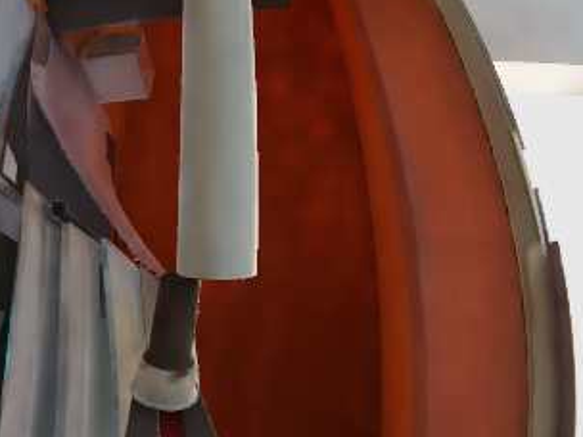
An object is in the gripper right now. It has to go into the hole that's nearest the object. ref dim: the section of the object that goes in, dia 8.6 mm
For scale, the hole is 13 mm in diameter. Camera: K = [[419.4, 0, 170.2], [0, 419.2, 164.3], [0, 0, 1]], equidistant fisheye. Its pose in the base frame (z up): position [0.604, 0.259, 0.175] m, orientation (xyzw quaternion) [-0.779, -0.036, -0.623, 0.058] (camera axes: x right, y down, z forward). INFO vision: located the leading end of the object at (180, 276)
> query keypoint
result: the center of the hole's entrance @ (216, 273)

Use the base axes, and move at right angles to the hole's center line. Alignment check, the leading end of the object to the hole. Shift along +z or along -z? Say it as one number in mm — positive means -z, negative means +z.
-7.6
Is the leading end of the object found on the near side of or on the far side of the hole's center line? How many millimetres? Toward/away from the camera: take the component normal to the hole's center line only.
Unclear from this view: probably between 4.0 mm to the near side and 8.0 mm to the far side. A closer look or another angle would help.
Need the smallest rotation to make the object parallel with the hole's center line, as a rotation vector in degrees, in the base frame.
[-8, 0, -6]
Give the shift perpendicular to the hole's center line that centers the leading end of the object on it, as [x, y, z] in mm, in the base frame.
[-3.6, -0.2, 7.6]
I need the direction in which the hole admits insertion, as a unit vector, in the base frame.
[0.00, 1.00, 0.03]
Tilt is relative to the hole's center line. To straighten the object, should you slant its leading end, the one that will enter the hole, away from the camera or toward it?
away
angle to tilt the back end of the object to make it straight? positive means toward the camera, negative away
+7.6°
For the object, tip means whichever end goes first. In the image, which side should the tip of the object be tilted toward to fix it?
Left
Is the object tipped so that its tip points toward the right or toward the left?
Its tip points toward the right.
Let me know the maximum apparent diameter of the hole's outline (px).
69
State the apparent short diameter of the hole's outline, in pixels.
9
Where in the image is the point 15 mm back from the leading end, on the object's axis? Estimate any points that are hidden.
(171, 343)
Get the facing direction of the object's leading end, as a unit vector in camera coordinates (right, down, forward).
[0.13, -0.99, -0.01]
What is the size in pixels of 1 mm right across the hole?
5.3
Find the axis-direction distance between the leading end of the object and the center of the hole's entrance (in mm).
1.3
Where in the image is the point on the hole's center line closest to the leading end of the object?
(216, 280)
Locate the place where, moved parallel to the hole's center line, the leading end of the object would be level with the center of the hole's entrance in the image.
(180, 270)
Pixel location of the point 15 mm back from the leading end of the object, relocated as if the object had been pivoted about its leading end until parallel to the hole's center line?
(179, 347)
